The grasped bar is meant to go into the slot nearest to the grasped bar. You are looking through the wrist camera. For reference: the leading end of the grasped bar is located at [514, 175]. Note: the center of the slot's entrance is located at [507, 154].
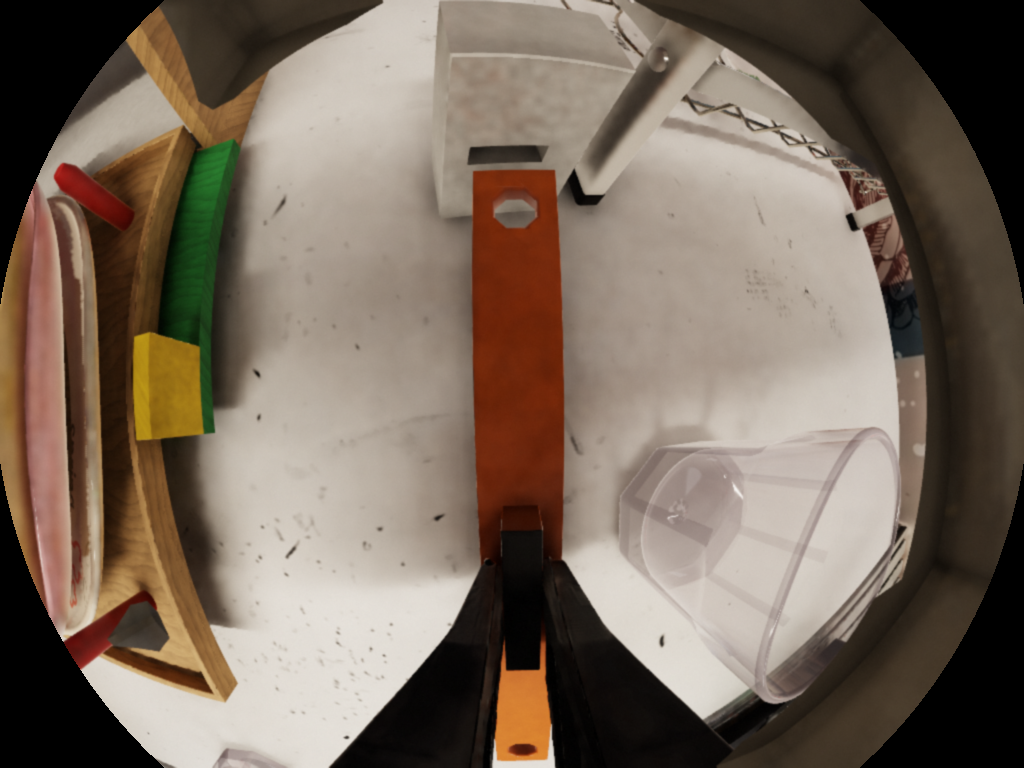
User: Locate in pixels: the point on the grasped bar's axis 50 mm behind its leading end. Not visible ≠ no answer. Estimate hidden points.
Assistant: [517, 338]
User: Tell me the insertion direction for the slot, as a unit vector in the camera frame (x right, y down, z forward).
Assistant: [-0.19, -0.98, 0.03]
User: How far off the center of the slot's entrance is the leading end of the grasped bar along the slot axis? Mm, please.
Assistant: 10.1 mm
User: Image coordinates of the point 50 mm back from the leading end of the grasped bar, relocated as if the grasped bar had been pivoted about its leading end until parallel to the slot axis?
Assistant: [551, 333]
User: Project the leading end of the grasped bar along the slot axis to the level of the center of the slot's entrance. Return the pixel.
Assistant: [507, 151]
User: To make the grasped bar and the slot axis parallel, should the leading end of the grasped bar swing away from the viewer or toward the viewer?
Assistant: Away
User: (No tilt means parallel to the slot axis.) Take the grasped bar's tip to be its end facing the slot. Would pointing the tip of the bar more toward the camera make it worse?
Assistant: Yes
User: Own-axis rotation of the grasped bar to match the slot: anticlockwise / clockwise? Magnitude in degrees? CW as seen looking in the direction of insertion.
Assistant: Clockwise, 12 degrees
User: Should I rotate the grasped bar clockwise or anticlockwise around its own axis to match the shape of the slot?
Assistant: Clockwise
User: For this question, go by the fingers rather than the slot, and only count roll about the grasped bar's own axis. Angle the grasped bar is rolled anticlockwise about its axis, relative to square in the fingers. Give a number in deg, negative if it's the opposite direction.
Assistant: 1
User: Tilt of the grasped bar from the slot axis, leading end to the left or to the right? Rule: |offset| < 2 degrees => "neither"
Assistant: Right
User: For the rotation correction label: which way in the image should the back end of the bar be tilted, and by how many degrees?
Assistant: Right, 11°
